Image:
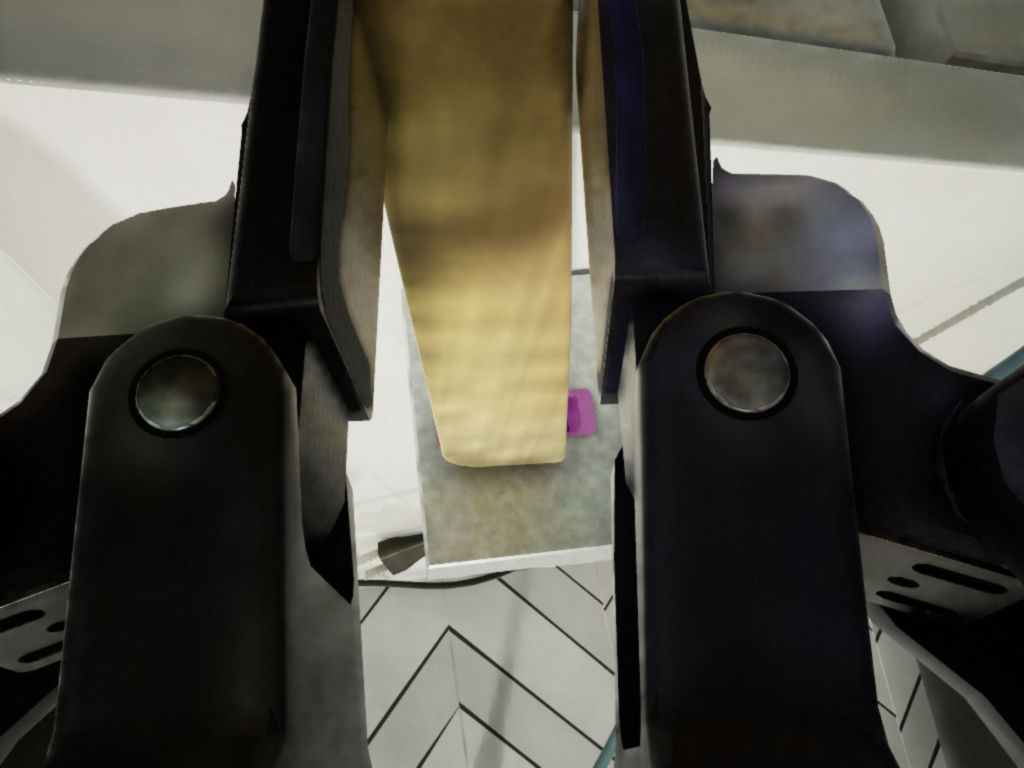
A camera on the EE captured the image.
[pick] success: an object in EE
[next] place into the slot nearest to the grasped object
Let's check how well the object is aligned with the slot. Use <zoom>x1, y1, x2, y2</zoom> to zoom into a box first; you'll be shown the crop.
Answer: <zoom>360, 260, 630, 530</zoom>
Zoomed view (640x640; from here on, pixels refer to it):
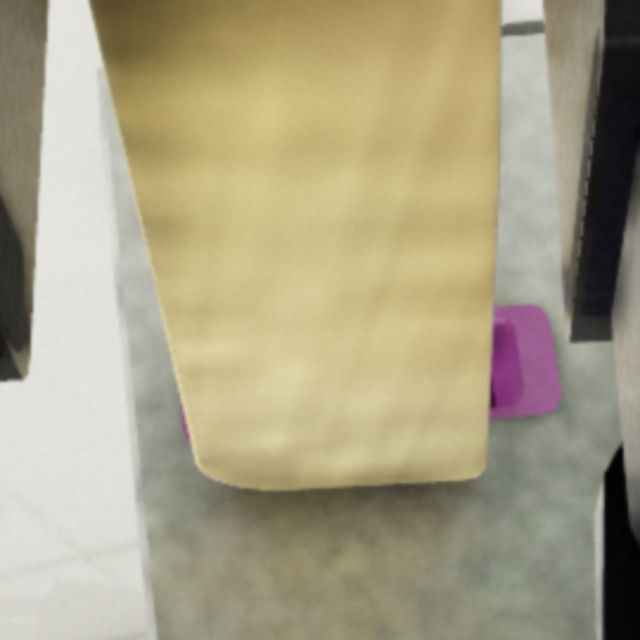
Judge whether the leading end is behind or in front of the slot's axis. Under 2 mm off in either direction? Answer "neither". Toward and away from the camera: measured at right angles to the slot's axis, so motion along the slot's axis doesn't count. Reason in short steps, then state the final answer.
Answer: Leading end at [339, 460], slot at [369, 374]
Gap along the axis ≈ 0.8 mm
Pushed straight in, it lands at [338, 462]
Its miss has a component of 92.9 px toward the viewer
Scale that way ≈ 9.32 px/mm
Offset = 92.9 / 9.32 = 10.0 mm
So: in front
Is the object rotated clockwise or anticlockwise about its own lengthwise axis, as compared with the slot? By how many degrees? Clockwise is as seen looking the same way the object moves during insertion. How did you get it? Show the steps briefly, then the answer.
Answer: Across its leading end, its midline runs from [240, 463] to [437, 457]
Matched to the slot, that would run from [240, 472] to [437, 448]
So it's rolled about 5° clockwise
So: clockwise, 5°
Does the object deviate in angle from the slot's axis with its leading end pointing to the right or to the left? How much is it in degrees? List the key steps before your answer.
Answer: Leading end at [339, 460]
50 mm back along its center line: [335, 298]
If it were straight, that would be at [388, 303]
The difference has a component of 52.2 px to the left
At about 12.42 px/mm, that's 52.2 / 12.42 = 4.2 mm
Its rear end leans asin(4.2 / 50) = 5° that way, so its leading end points to the right
So: right, 5°
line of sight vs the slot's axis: 18°
